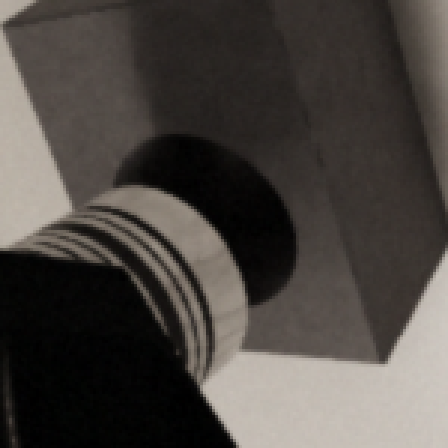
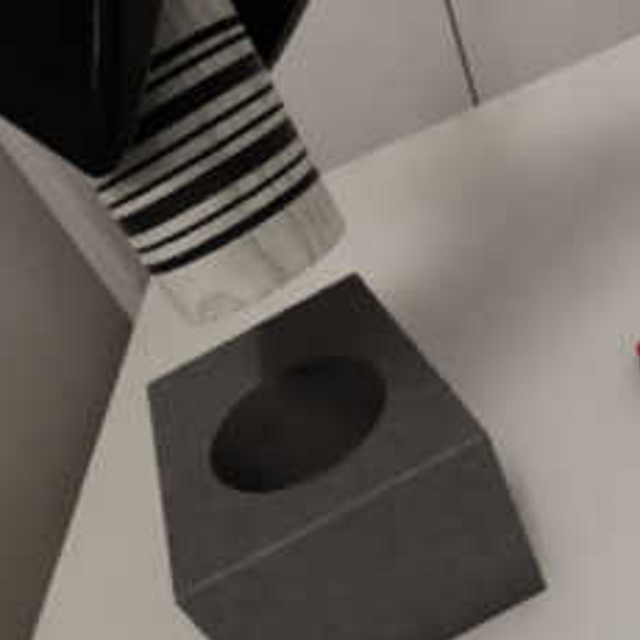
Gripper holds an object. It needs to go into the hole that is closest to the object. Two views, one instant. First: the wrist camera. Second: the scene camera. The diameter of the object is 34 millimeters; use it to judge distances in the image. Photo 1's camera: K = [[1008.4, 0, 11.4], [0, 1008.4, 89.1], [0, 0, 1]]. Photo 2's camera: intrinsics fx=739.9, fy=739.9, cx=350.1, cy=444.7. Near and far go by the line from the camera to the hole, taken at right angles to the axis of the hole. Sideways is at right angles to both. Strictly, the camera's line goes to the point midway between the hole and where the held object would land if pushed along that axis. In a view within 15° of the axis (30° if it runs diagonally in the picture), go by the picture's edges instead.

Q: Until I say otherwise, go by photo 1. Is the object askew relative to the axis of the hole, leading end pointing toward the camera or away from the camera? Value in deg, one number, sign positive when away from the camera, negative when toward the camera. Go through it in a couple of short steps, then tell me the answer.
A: Leading end at (156, 282)
10 mm back along its center line: (121, 307)
If it were straight, that would be at (126, 317)
The difference has a component of 3.6 px toward the camera
At about 4.02 px/mm, that's 3.6 / 4.02 = 0.9 mm
Its tail end leans asin(0.9 / 10) = 5° that way, so its leading end points away from the camera
=> +5
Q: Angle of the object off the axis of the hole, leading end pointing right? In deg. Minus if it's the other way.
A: +10
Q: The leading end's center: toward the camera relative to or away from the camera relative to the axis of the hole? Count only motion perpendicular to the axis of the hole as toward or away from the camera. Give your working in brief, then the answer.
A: Photo 1: leading end at (156, 282), hole at (200, 223)
Photo 2: leading end at (263, 272), hole at (296, 419)
Let g be the gap along the axis, d the offset away from photo 1's camera, and s the offset to the right in photo 1
s ≈ 1.0 mm
In photo 1 it looks 12.2 mm out along the axis: 0.69 g + 0.72 d = 12.2
In photo 2 it looks 25.8 mm out along the axis: 0.83 g - 0.32 d - 0.45 s = 25.8
Solving: g = 27.9 mm, d = -9.8 mm
=> Toward
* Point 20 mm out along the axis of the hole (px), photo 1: (149, 282)
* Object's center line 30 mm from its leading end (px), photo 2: (168, 111)
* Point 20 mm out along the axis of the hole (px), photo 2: (249, 339)
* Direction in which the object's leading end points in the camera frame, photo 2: [0.46, 0.77, 0.44]
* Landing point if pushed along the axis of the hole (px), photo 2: (325, 386)
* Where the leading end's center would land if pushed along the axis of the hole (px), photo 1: (229, 198)
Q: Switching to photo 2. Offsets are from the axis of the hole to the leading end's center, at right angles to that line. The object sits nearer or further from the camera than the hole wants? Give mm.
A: Further, 5.1 mm.
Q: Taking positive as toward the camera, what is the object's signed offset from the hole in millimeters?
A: -5.1 mm
